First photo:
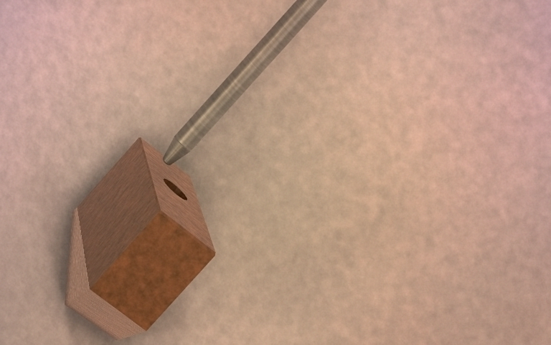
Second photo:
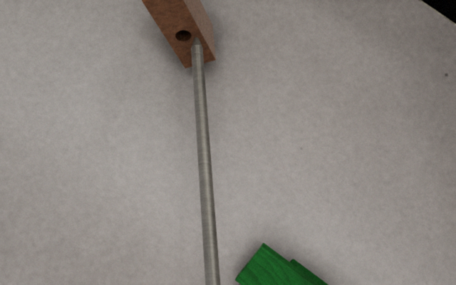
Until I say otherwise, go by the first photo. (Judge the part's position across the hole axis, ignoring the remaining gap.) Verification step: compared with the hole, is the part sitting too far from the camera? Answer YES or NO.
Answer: NO
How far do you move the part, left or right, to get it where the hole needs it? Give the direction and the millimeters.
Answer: 6.7 mm right
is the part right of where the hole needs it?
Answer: no
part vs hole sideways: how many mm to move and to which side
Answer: 6.7 mm, right
